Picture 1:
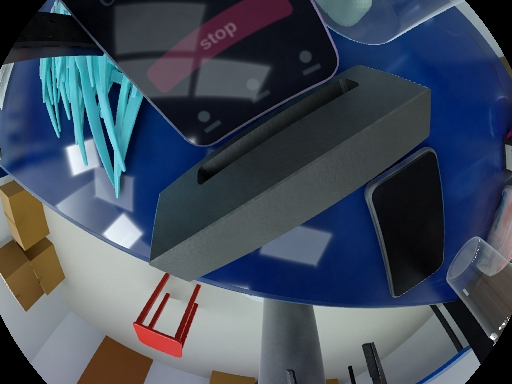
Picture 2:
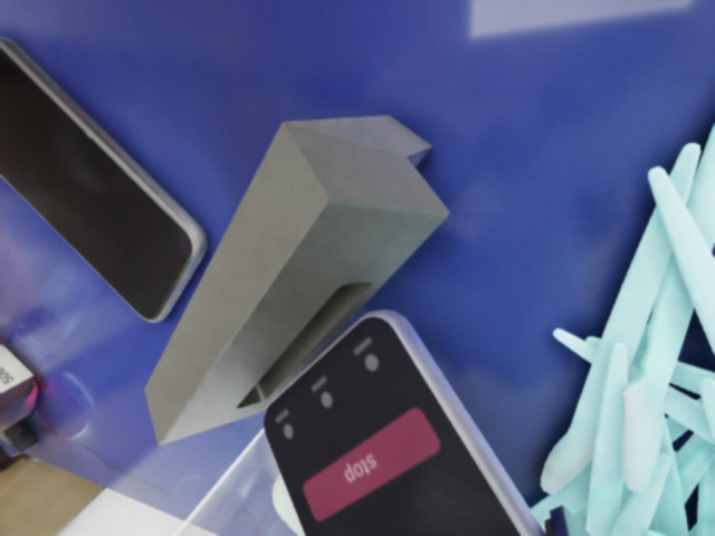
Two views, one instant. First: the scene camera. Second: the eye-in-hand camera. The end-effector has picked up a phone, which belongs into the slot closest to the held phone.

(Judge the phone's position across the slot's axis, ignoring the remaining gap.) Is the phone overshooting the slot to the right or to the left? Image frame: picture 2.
right
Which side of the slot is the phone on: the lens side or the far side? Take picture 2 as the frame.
the far side
